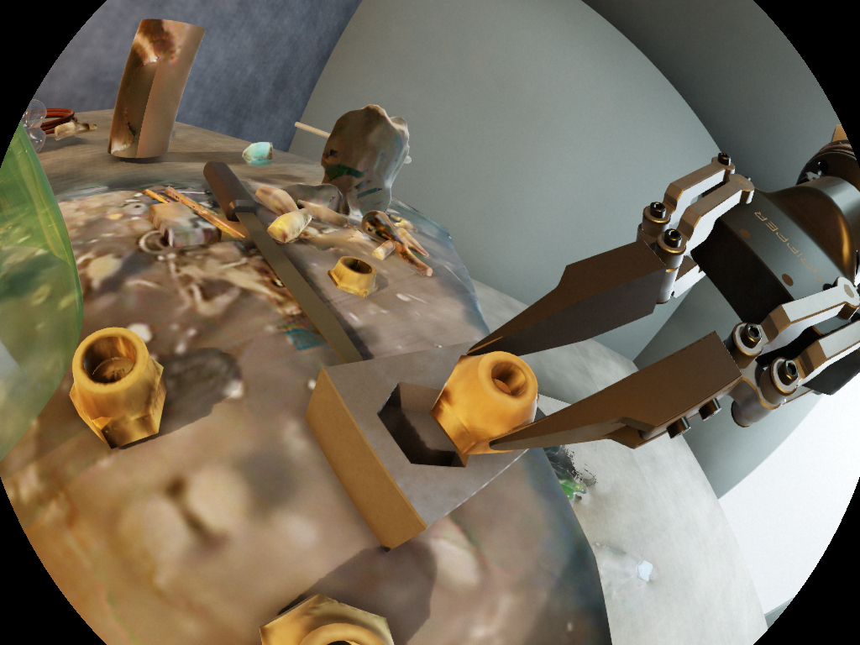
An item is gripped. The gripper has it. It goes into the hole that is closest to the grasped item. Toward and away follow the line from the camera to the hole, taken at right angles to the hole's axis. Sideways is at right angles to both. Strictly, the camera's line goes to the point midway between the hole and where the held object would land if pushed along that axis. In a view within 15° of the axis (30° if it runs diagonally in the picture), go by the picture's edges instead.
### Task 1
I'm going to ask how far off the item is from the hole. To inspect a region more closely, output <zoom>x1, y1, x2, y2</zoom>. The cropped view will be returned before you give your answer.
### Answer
<zoom>310, 300, 600, 590</zoom>
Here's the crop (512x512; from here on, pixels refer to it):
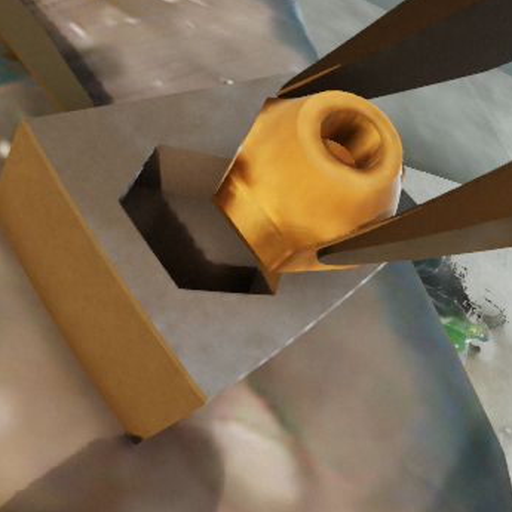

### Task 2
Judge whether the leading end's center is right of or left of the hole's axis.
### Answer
right

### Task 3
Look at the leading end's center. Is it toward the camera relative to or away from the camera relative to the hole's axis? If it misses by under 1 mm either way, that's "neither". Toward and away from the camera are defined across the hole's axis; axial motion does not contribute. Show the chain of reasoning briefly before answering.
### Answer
Leading end at x=298, y=200, hole at x=213, y=216
Gap along the axis ≈ 4.2 mm
Pushed straight in, it lands at x=284, y=215
Its miss has a component of 46.7 px away from the camera
Scale that way ≈ 4.3 px/mm
Offset = 46.7 / 4.3 = 10.9 mm
Answer: away

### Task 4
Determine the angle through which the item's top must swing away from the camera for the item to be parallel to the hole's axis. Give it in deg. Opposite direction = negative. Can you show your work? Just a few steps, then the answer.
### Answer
If it were straight, the item would be seen about 53° from end-on
It's seen about 35° from end-on
Its top leans 53 - 35 = 18° toward the camera, so its leading end points away from the camera
Answer: 18

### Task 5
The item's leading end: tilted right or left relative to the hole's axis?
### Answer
right

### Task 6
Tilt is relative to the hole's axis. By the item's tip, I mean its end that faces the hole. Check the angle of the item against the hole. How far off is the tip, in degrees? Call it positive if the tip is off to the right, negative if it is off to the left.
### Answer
+2°
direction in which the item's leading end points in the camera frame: [-0.26, 0.66, 0.71]
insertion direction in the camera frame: [-0.46, 0.75, 0.48]
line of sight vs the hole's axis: 46 degrees
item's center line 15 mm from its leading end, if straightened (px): x=355, y=136
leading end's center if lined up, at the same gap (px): x=227, y=200
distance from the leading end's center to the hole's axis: 13.5 mm
